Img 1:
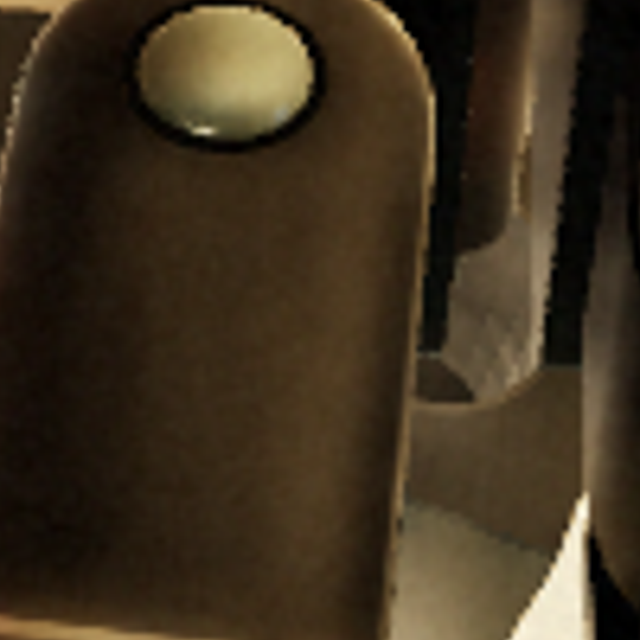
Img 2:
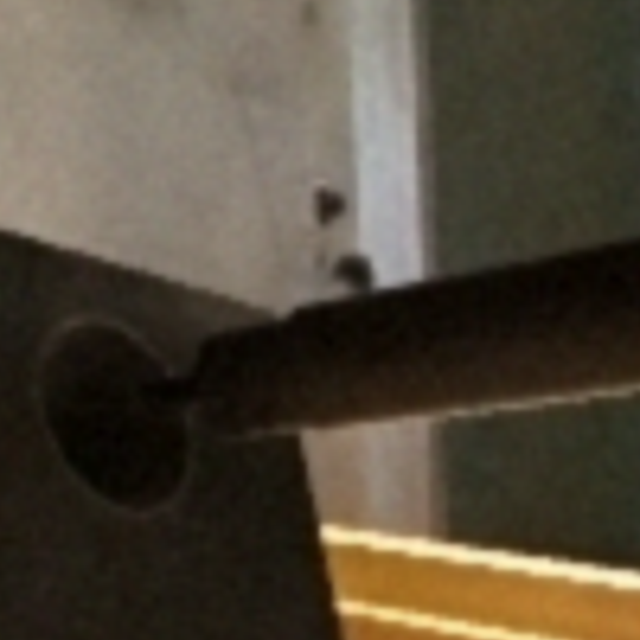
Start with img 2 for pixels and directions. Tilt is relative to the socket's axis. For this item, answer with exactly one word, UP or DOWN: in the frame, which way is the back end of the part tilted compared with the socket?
DOWN

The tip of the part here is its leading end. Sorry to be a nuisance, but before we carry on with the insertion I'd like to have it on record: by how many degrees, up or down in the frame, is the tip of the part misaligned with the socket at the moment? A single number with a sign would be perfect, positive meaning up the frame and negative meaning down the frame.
+15°

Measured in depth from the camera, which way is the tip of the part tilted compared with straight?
Toward the camera

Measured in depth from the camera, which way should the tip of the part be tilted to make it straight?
Away from the camera
